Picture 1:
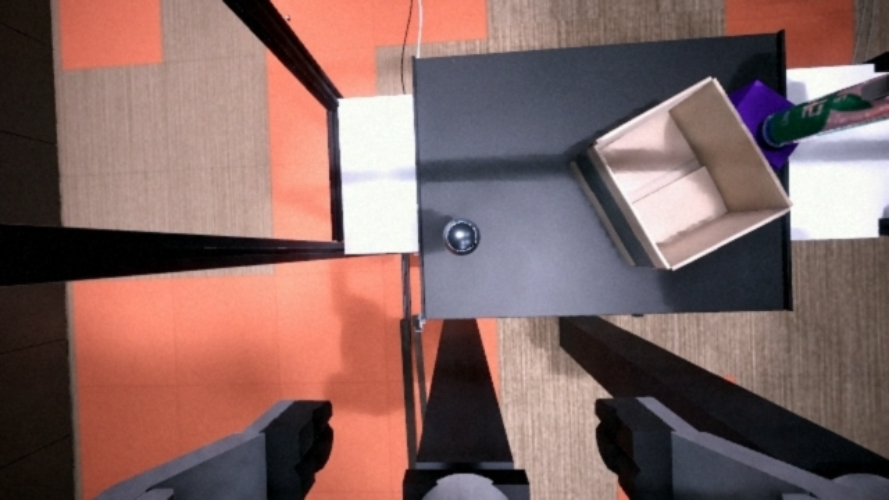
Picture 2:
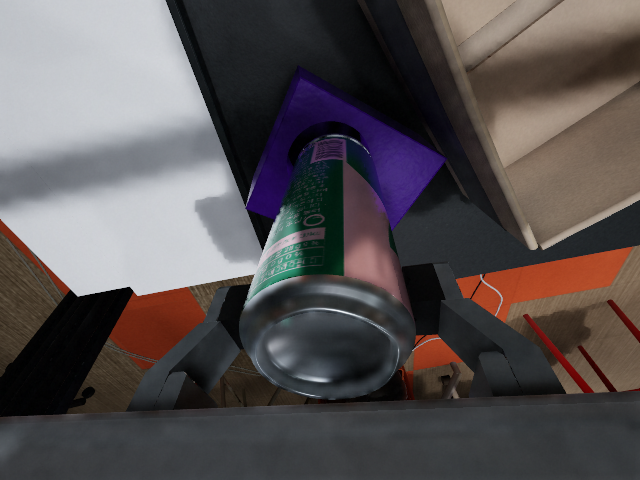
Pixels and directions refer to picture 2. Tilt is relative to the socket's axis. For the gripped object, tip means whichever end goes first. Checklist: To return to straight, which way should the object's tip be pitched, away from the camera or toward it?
The tip should be pitched 3° toward the camera.
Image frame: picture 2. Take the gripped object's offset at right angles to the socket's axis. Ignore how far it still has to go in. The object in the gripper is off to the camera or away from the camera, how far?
Away from the camera, 4.4 mm.
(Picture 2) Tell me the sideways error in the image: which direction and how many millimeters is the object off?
Right, 1.9 mm
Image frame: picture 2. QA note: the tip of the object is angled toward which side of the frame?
Right
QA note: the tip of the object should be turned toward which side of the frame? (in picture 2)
Left
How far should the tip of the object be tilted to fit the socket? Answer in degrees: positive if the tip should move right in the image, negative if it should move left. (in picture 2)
-7°
